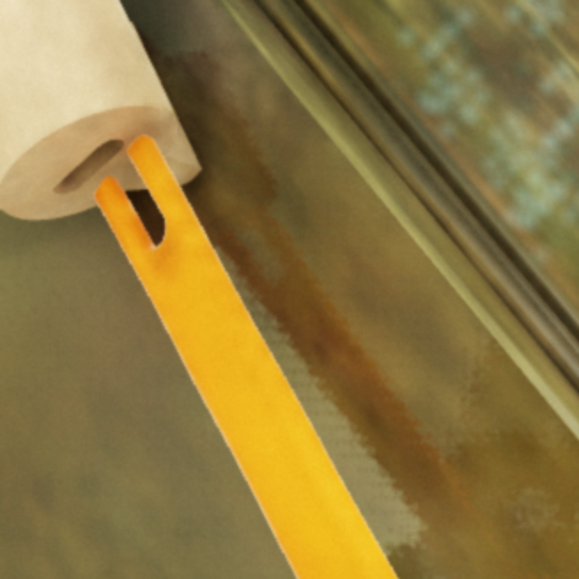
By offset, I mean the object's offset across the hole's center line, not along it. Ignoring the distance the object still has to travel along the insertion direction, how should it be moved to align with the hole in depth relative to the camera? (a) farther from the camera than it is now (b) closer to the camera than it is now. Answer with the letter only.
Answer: a
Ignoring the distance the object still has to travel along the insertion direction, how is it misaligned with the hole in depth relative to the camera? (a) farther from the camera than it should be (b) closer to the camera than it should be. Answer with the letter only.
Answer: b
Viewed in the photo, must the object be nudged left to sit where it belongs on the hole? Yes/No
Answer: Yes
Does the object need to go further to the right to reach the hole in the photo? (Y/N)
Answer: N
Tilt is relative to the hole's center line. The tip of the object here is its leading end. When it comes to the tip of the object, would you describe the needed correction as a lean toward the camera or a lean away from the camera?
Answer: Toward
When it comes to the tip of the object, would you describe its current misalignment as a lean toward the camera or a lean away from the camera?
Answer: Away
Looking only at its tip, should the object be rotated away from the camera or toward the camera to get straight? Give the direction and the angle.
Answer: Toward the camera, 15°
